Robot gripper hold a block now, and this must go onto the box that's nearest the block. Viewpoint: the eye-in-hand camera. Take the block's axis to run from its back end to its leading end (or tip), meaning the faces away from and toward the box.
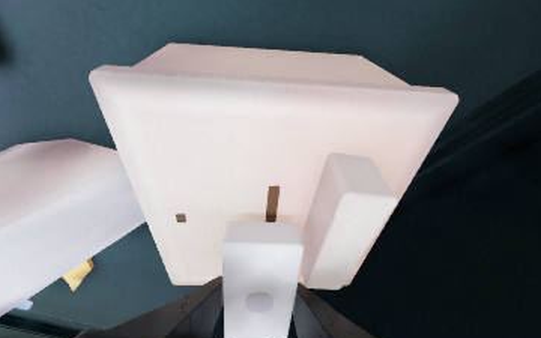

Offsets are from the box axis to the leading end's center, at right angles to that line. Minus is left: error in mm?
-8 mm
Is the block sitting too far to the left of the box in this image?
Yes
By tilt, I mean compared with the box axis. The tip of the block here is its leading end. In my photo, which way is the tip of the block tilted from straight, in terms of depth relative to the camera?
Away from the camera
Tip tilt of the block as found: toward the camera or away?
As found, the tip is tilted 13° away from the camera.
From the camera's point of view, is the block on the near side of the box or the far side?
The far side.
